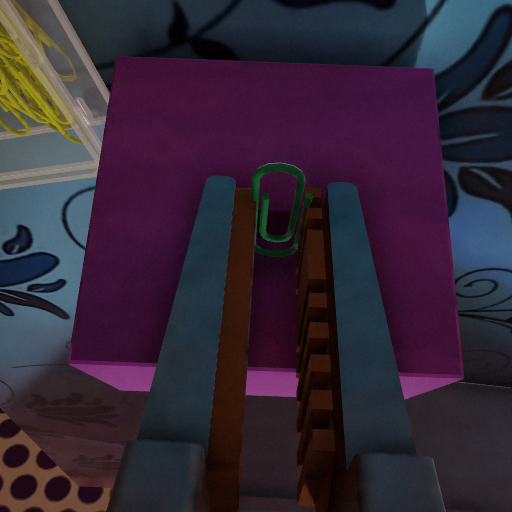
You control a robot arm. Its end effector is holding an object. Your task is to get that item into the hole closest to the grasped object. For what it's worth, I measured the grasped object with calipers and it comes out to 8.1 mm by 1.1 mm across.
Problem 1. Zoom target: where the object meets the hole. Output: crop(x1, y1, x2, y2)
crop(180, 120, 410, 350)
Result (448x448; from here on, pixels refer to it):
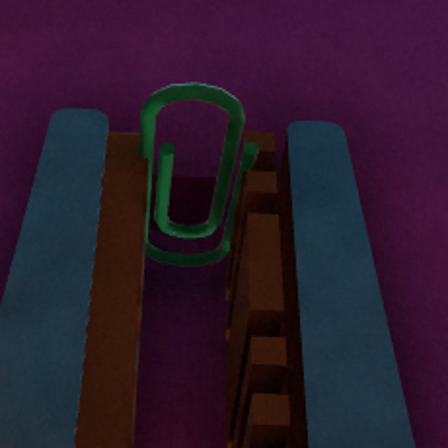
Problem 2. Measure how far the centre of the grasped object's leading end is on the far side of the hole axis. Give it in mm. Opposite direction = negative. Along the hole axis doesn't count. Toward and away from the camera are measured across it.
-6.1
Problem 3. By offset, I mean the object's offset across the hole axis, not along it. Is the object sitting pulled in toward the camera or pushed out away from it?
Pulled in toward the camera, 6.1 mm.
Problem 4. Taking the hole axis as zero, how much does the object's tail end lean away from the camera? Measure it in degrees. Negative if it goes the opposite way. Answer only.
+1
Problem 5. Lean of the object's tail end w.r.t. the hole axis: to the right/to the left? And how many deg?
0°
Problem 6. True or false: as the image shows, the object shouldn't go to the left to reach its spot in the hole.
False
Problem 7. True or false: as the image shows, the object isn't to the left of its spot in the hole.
True
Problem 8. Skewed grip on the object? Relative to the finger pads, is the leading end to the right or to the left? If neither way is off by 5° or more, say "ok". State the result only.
ok
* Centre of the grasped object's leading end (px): (181,262)
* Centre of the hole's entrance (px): (154,202)
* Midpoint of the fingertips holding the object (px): (190,201)
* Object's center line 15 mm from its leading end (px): (192,188)
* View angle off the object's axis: 21°
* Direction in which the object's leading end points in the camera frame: [-0.03, 0.36, 0.93]
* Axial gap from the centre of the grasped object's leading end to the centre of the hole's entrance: 1.4 mm
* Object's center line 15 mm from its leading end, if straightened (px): (190,190)
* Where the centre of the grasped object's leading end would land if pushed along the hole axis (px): (180,267)
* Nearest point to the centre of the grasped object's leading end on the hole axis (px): (155,195)
